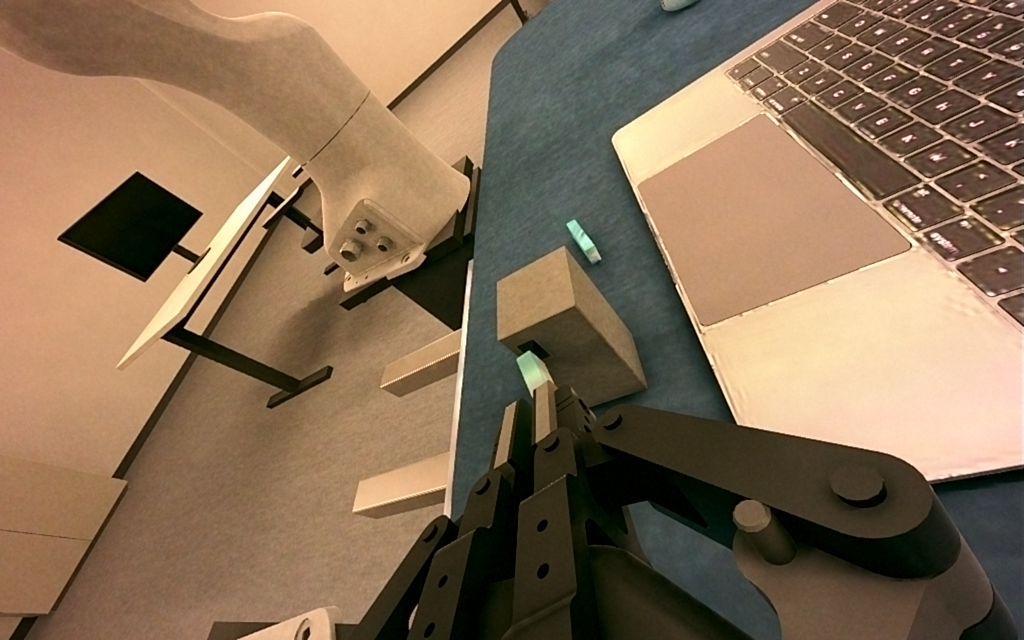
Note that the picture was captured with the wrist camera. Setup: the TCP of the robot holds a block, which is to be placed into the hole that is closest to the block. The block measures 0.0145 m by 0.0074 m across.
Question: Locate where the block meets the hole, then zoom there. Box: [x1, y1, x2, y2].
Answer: [480, 310, 580, 410]
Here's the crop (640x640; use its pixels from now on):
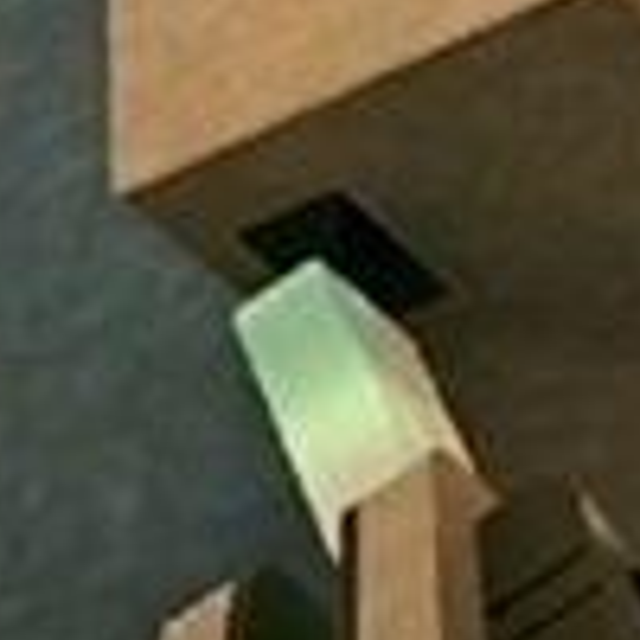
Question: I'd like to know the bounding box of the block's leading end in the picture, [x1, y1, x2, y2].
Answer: [228, 254, 411, 391]
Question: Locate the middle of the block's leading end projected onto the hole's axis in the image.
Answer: (350, 325)
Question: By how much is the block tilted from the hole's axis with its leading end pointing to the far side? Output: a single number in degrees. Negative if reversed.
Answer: 2
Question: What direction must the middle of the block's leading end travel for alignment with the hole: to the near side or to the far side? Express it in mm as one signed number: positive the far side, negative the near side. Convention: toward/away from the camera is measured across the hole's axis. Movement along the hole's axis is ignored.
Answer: 0.3
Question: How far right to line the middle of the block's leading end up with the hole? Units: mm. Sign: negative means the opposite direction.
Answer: 2.0
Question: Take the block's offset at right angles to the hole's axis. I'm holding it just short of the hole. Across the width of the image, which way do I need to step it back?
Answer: To the right.
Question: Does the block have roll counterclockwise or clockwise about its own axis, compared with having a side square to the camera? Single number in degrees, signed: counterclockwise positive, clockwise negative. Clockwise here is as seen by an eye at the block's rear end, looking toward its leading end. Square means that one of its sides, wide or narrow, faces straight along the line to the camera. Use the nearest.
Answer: 16
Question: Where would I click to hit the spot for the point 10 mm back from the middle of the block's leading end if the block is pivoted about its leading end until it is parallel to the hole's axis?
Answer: (331, 446)
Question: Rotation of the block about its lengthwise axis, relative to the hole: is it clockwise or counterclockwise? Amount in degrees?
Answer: 3° clockwise
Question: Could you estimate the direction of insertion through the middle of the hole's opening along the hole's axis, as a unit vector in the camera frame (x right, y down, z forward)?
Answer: [-0.03, -0.76, 0.65]
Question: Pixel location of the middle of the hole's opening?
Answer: (345, 264)
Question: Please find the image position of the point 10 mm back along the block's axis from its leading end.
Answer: (371, 435)
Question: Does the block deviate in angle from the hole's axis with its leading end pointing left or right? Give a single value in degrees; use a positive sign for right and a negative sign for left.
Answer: -16
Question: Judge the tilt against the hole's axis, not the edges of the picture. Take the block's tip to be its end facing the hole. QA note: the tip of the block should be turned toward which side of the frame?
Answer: Right
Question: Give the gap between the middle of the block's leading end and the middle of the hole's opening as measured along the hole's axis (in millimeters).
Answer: 5.3
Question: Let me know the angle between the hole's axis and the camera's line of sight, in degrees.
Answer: 54
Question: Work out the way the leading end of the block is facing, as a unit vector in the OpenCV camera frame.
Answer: [-0.31, -0.68, 0.67]
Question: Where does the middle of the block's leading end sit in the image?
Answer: (322, 325)
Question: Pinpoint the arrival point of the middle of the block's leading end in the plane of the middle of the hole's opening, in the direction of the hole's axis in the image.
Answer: (317, 264)
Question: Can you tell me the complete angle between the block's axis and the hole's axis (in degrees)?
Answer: 16
